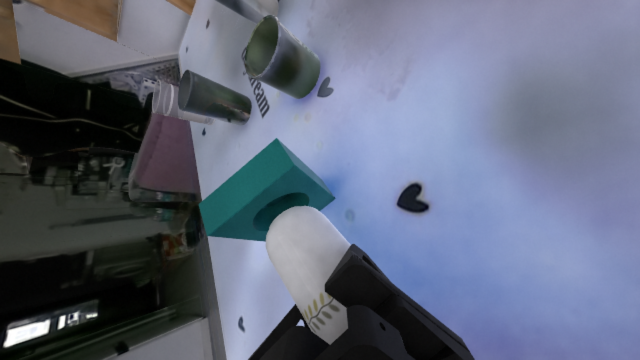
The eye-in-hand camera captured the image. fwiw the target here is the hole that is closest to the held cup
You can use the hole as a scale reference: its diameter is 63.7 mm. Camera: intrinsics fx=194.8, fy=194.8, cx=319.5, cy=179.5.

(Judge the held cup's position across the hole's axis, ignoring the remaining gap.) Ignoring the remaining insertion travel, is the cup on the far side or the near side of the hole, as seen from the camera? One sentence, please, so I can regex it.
It is on the near side.
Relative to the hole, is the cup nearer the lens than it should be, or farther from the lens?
Nearer
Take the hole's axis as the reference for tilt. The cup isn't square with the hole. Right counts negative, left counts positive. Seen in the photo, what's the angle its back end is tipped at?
-7.3°
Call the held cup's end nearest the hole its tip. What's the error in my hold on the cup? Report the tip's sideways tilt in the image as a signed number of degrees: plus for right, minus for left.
-7.3°
